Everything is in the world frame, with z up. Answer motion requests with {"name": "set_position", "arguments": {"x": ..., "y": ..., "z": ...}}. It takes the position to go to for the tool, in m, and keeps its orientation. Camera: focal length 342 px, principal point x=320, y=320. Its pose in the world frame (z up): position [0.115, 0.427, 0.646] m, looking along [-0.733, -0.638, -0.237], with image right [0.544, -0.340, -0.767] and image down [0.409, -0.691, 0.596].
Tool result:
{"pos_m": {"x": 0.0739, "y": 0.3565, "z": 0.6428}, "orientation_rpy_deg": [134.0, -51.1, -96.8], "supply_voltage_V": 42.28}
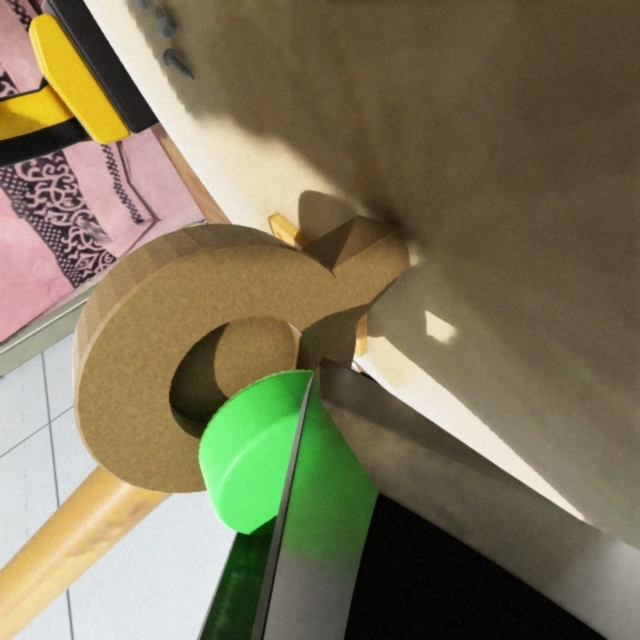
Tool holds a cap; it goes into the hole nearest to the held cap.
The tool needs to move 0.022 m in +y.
{"name": "set_position", "arguments": {"x": 0.0739, "y": 0.3785, "z": 0.6428}}
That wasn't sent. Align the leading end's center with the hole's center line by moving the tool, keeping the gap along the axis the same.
{"name": "set_position", "arguments": {"x": 0.0739, "y": 0.3616, "z": 0.6416}}
